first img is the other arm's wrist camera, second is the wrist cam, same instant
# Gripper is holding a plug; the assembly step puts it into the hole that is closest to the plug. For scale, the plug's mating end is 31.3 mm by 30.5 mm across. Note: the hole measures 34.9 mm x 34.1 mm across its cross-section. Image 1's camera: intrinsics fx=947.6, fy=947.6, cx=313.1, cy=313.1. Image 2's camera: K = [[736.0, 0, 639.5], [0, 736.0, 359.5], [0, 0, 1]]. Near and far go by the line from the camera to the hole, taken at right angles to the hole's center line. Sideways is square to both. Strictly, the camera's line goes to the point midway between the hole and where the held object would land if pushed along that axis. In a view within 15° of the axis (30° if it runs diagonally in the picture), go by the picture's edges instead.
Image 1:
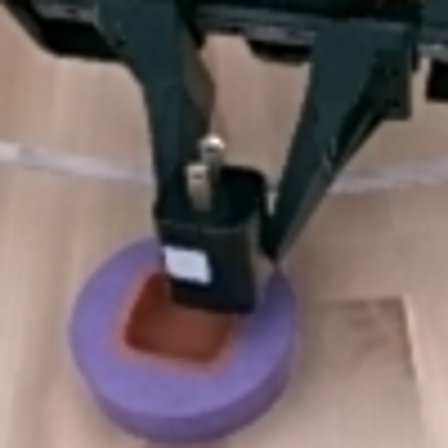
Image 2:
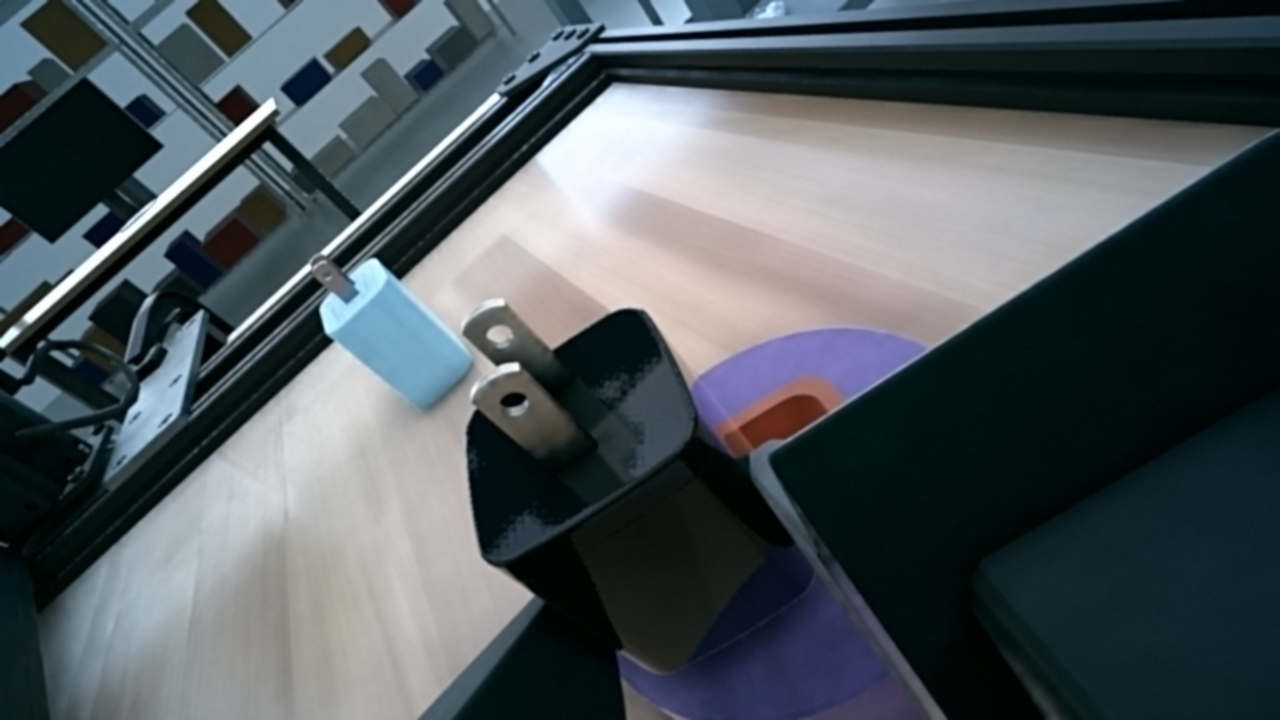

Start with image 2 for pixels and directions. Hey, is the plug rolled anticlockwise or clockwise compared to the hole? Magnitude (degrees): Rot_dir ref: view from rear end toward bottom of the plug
Anticlockwise, 1.0°

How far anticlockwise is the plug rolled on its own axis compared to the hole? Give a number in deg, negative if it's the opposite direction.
+1.0

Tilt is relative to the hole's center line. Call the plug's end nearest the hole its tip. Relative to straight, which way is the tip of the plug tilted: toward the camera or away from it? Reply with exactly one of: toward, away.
away

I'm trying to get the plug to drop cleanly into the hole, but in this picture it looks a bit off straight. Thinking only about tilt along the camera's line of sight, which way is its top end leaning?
Toward the camera

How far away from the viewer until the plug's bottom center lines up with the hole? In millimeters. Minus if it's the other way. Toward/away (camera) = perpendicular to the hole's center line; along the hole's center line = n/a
+8.4

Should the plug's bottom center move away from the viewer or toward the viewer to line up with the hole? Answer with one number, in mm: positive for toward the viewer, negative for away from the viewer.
-8.4
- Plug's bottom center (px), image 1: x=222, y=279
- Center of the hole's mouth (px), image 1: x=182, y=315
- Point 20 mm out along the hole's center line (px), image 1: x=174, y=279
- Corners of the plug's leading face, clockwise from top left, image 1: x=191, y=242, x=278, y=254, x=255, y=320, x=163, y=306
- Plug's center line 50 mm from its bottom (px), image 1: x=204, y=163
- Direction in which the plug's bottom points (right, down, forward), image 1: [0.03, 0.66, 0.75]
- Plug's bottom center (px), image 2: x=703, y=554
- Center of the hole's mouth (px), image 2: x=761, y=491
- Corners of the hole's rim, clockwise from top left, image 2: x=658, y=478, x=810, y=380, x=897, y=508, x=704, y=623
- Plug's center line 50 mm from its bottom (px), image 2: x=506, y=365
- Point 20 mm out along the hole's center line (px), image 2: x=703, y=423
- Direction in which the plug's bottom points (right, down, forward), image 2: [0.50, 0.59, 0.63]
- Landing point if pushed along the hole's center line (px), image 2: x=728, y=578
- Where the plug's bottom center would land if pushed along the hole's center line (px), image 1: x=224, y=293

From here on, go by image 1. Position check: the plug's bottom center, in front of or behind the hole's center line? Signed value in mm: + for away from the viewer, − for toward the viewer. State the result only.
+5.7
